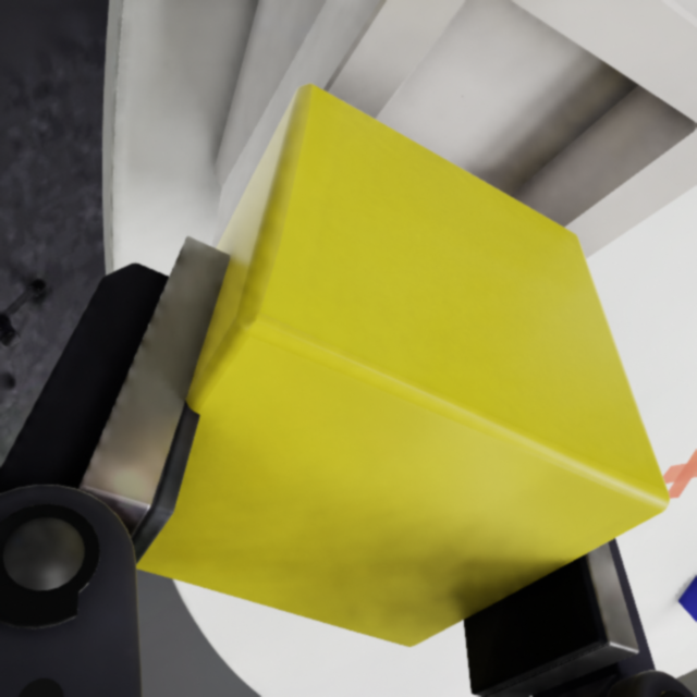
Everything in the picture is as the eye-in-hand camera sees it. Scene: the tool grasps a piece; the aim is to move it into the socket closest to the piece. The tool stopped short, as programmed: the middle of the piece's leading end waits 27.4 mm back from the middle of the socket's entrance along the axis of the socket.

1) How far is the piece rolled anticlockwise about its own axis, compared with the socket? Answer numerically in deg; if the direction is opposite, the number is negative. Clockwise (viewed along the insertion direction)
+0.9

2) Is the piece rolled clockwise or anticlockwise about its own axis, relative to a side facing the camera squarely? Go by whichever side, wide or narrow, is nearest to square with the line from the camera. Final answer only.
Clockwise

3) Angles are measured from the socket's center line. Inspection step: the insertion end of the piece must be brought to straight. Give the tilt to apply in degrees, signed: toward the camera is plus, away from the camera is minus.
15.3°

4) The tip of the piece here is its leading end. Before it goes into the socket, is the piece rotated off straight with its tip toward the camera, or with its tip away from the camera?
It's rotated with its tip away from the camera.

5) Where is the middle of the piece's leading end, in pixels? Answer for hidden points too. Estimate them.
(367, 276)

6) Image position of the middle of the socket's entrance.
(495, 162)

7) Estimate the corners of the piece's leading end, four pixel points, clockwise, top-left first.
(303, 73), (581, 234), (407, 405), (182, 312)

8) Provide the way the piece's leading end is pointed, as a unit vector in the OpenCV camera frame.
[0.04, -0.71, 0.71]

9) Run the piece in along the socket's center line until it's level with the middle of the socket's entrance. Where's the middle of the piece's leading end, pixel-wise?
(369, 161)

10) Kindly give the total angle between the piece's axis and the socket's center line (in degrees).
15.4
